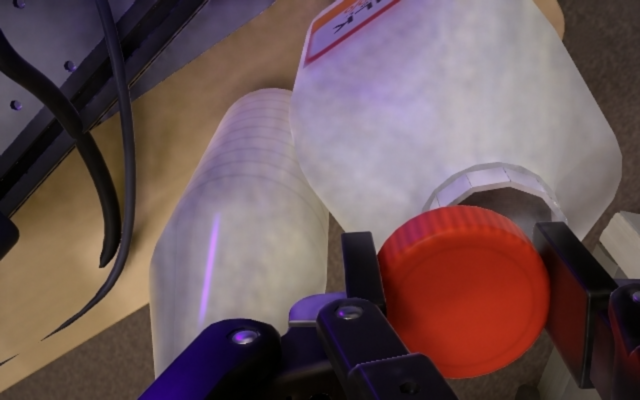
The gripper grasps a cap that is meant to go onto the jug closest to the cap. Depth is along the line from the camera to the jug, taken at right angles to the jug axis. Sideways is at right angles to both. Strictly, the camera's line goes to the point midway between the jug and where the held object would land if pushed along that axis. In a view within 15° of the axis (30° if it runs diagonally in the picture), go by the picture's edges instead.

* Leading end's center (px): (453, 279)
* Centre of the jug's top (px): (497, 247)
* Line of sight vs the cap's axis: 32°
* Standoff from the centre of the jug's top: 4.5 mm
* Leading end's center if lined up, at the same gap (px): (501, 256)
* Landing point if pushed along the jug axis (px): (450, 269)

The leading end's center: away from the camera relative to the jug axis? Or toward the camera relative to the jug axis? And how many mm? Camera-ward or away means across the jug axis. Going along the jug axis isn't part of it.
Away, 1.7 mm

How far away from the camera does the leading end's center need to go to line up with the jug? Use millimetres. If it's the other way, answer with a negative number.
-1.7

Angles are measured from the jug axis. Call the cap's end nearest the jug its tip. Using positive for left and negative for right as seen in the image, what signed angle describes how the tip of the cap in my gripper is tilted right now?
2°

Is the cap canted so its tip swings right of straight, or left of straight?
Left
